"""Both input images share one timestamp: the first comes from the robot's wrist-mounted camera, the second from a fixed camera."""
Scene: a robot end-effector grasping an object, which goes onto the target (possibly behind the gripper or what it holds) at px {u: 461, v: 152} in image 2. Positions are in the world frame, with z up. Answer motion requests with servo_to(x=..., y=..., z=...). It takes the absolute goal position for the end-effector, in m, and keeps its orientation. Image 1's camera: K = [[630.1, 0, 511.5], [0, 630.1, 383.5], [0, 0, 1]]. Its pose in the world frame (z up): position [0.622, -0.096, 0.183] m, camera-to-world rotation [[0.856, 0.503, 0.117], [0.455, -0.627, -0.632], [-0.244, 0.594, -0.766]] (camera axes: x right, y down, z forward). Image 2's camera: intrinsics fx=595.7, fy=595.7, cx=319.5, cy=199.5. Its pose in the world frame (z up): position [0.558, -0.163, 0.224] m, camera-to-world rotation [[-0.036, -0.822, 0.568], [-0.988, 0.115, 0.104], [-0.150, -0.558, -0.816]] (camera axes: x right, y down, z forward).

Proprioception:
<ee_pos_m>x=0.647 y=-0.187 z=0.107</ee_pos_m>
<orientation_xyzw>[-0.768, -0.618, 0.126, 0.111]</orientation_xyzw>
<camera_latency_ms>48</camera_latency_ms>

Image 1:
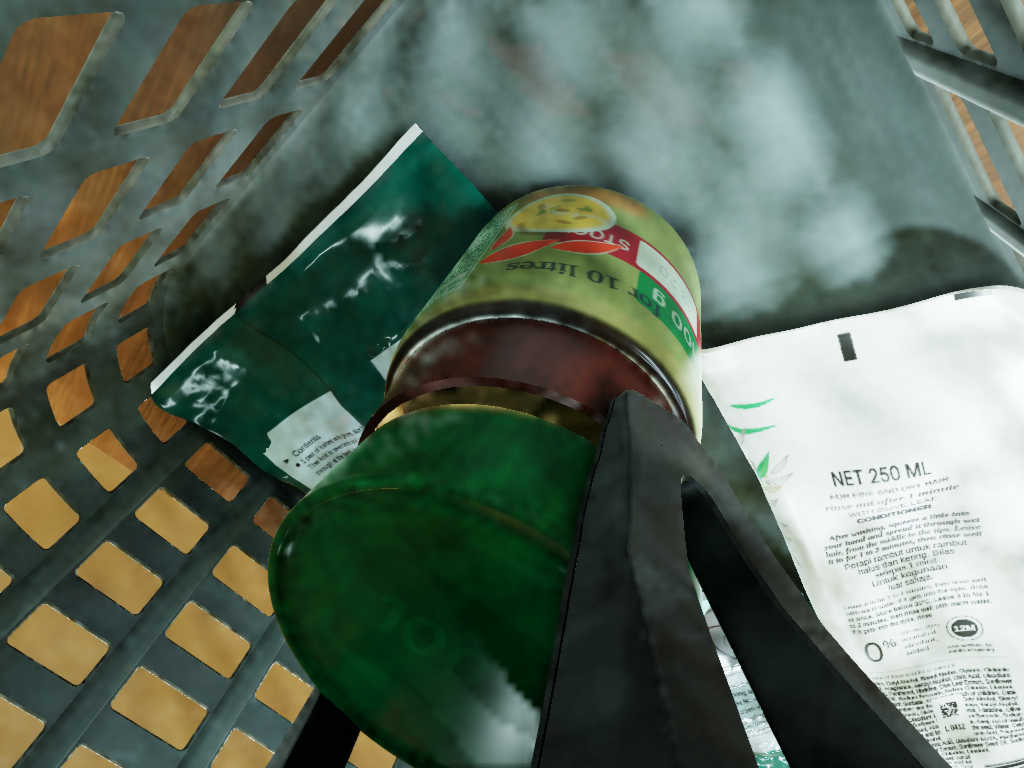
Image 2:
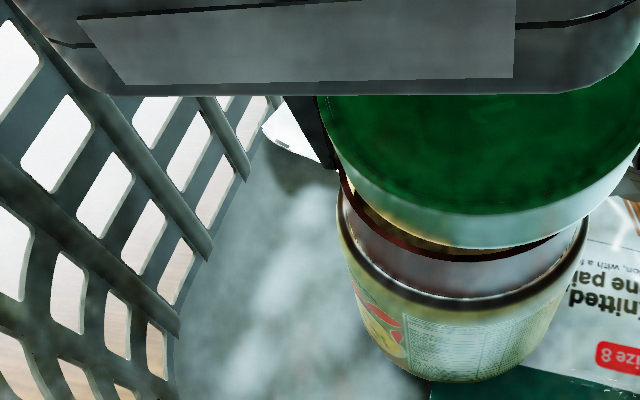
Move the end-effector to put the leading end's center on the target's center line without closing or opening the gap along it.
servo_to(x=0.643, y=-0.183, z=0.107)
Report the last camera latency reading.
48 ms
